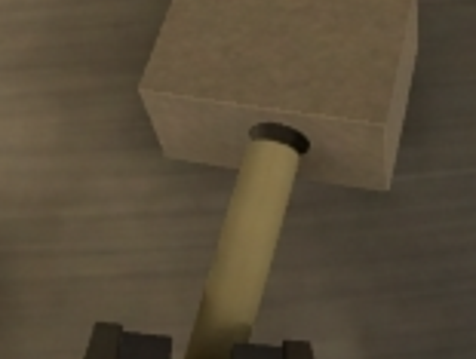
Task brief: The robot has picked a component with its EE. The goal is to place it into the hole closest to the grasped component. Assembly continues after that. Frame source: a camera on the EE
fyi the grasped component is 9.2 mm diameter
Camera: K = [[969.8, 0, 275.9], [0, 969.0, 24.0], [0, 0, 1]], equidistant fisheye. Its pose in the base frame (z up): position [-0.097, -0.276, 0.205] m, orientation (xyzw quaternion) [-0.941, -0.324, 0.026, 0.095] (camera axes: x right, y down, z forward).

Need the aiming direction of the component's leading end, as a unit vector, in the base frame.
[-0.36, 0.88, -0.29]

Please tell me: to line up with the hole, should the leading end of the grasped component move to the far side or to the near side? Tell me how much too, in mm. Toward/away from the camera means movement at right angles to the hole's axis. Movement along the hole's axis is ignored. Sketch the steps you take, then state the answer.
Leading end at (274, 149), hole at (279, 139)
Gap along the axis ≈ 3.7 mm
Pushed straight in, it lands at (279, 132)
Its miss has a component of 7.1 px to the near side
Scale that way ≈ 2.8 px/mm
Offset = 7.1 / 2.8 = 2.5 mm
Answer: Far side, 2.5 mm

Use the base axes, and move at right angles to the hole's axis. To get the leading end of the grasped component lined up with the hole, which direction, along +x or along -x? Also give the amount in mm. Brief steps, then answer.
Move right ≈ 0.5 mm, along [0.93, 0.38, -0.01]
Move to the far side ≈ 2.5 mm, along [0.15, -0.39, -0.91]
x: 0.5 × 0.93 + 2.5 × 0.15 = 0.8 mm
Answer: +x, 0.8 mm

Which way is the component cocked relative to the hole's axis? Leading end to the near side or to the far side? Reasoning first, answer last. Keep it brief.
If it were straight, the component would be seen about 61° from end-on
It's seen about 69° from end-on
Its back end leans 69 - 61 = 8° to the far side, so its leading end points to the near side
Answer: Near side

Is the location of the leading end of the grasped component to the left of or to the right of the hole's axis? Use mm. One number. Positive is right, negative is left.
-0.5

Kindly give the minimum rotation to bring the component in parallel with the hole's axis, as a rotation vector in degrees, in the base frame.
[-7, -3, 0]
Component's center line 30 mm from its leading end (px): (227, 313)
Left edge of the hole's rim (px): (248, 131)
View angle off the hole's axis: 61°
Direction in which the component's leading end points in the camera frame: [0.25, -0.84, 0.47]
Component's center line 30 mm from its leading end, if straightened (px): (228, 307)
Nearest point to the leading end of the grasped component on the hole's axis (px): (274, 157)
